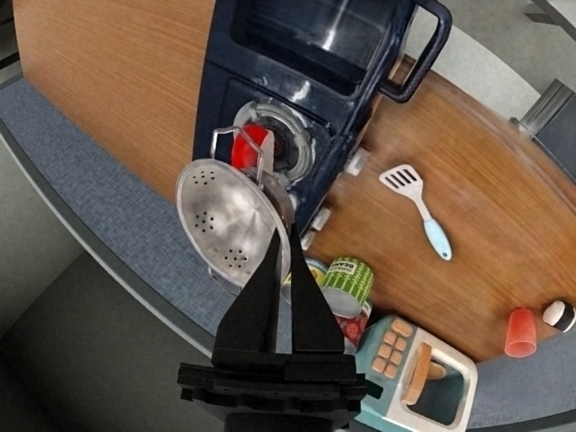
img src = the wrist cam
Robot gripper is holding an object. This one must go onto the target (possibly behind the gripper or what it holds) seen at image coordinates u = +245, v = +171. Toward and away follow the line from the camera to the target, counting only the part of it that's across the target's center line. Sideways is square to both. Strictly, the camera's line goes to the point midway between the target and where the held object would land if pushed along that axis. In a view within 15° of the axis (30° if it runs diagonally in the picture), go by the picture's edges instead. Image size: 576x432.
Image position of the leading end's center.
(259, 205)
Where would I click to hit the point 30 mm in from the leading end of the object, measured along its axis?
(233, 225)
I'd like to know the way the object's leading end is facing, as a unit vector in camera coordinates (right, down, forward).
[0.53, -0.47, 0.71]
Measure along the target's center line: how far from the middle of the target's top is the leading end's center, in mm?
23.6 mm
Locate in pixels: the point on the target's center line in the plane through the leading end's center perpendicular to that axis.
(227, 187)
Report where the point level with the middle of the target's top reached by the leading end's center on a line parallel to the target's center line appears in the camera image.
(276, 188)
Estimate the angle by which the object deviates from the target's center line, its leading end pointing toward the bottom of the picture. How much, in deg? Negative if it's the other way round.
8
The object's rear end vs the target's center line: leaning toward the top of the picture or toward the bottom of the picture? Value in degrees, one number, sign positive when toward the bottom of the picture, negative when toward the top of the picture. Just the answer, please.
-8
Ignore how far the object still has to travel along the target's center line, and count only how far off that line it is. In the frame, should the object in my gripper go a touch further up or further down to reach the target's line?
up
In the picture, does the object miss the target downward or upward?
It misses downward in the picture.
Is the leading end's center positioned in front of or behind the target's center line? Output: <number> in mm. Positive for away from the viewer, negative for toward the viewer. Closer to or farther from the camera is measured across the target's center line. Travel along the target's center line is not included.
-12.7
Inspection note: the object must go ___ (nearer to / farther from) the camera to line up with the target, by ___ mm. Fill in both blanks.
Farther from, 12.7 mm
